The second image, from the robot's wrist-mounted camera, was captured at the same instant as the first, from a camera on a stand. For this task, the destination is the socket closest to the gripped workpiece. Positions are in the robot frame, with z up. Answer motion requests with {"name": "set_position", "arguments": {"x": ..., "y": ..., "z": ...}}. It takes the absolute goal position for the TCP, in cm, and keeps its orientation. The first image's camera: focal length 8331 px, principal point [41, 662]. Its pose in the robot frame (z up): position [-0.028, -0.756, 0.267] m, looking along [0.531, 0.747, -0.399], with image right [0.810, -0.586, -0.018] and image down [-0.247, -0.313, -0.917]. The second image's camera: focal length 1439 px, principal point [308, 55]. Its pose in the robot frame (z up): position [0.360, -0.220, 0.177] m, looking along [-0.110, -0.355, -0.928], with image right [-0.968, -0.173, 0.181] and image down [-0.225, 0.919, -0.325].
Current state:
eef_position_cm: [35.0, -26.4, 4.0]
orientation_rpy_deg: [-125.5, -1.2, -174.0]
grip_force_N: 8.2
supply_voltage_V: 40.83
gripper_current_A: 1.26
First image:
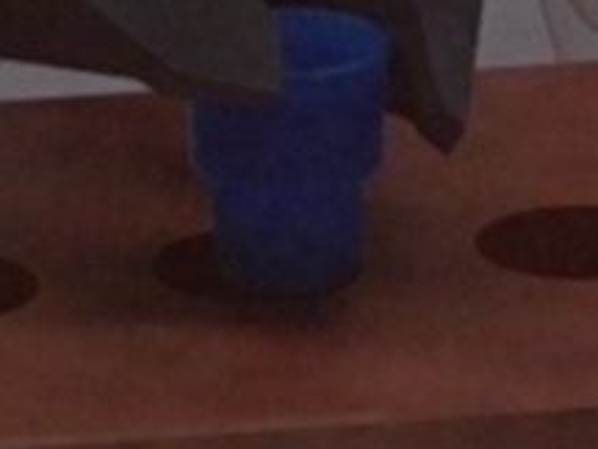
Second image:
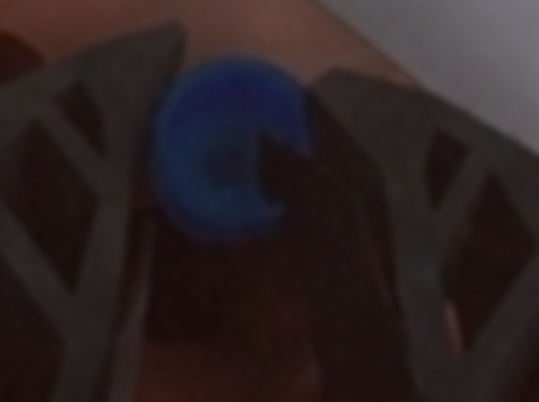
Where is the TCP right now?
[35.0, -26.4, 4.0]
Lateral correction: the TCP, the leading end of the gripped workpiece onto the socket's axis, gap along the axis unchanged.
{"name": "set_position", "arguments": {"x": 35.3, "y": -25.6, "z": 4.0}}
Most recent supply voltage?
40.83 V
